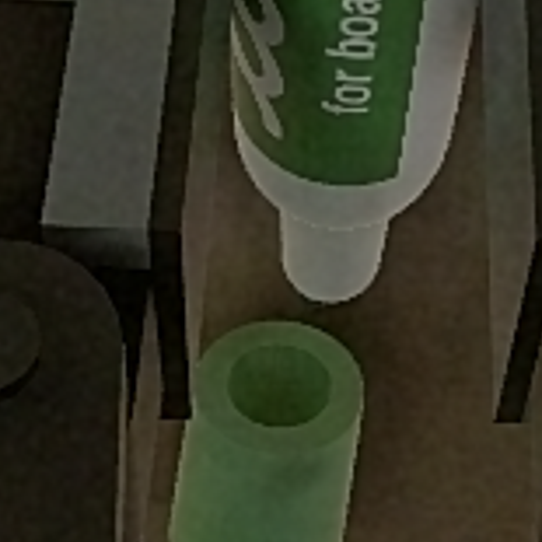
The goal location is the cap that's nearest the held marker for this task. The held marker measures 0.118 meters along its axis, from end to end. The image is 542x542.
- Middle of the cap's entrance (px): (279, 385)
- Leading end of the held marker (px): (318, 299)
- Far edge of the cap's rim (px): (286, 344)
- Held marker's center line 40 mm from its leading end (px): (338, 54)
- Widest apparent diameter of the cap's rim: 105 px
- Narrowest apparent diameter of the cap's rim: 82 px
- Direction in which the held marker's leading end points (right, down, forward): [-0.15, 0.57, 0.81]
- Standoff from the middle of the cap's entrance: 16.0 mm
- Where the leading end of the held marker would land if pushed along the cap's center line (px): (298, 416)
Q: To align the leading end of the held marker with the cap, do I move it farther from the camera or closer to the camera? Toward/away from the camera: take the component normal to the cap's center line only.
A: Farther
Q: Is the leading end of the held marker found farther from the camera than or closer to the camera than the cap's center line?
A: Closer
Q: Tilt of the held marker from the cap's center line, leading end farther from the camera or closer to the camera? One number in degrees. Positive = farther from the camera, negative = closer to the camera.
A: +16
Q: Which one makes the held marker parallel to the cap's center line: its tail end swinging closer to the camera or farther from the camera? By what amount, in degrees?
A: Farther, 16 deg
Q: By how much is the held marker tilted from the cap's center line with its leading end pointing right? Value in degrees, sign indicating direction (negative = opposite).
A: +2
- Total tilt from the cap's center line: 17 deg
